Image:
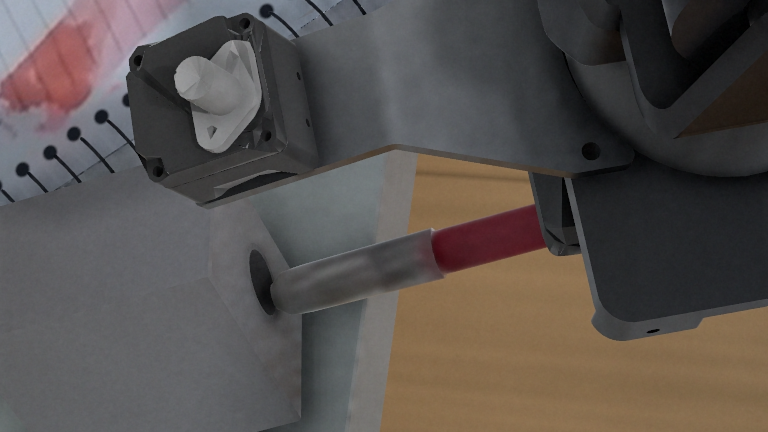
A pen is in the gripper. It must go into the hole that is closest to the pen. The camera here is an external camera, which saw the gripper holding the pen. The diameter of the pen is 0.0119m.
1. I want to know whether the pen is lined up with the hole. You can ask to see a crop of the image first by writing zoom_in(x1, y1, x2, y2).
zoom_in(160, 170, 420, 430)
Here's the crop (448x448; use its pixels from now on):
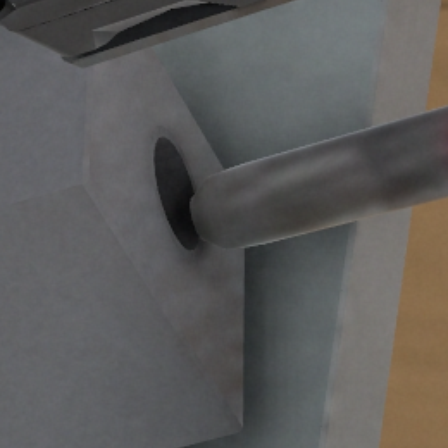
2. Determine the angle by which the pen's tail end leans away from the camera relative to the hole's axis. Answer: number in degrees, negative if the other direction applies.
0
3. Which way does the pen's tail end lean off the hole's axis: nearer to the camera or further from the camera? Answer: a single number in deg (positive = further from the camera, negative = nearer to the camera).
0
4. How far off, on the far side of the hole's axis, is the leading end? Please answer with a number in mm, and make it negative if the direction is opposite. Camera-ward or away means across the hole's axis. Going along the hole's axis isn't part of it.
2
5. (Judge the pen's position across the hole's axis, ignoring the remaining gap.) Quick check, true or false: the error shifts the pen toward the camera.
False
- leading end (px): (194, 219)
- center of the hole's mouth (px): (176, 193)
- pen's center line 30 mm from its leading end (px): (404, 163)
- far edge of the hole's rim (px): (193, 189)
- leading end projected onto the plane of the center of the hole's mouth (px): (189, 221)
